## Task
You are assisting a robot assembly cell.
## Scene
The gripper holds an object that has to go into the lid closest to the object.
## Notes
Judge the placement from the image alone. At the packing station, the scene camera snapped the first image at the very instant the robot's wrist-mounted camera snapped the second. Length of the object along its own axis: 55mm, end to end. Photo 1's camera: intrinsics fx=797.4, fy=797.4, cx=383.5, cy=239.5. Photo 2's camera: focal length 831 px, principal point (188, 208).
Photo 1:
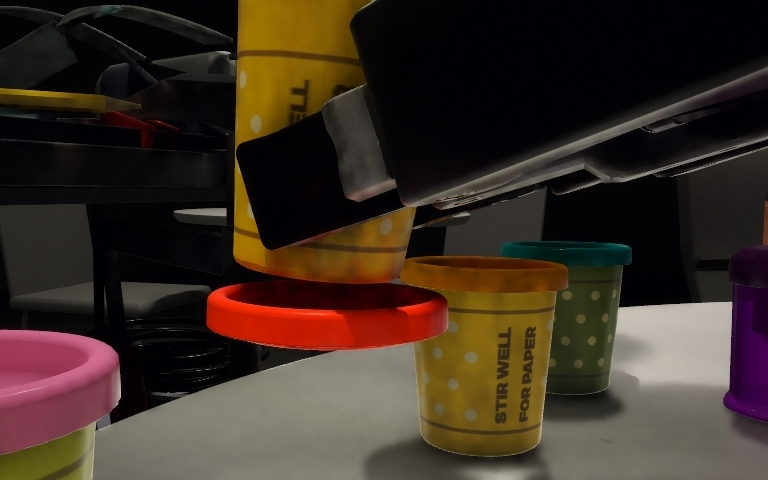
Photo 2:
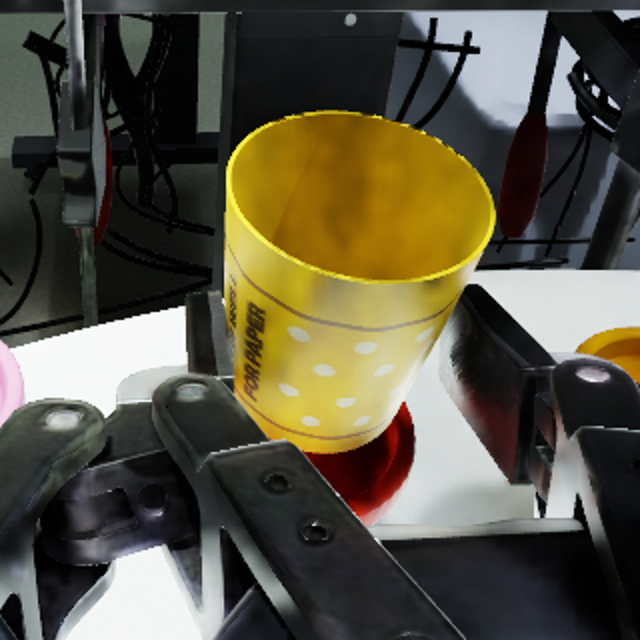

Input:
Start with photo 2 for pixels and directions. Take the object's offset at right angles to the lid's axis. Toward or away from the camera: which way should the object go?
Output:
Toward the camera
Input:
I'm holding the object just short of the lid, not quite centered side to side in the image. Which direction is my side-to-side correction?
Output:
Leftward.
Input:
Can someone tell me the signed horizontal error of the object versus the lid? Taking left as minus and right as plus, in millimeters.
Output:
+2.1 mm
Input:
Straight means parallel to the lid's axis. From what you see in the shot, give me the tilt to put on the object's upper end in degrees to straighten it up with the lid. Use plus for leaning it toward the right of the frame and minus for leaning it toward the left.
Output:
-3°
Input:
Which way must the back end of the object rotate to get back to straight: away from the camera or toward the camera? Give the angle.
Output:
Away from the camera, 6°
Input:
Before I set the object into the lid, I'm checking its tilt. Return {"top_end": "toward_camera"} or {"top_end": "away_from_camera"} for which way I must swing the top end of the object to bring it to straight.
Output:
{"top_end": "away_from_camera"}
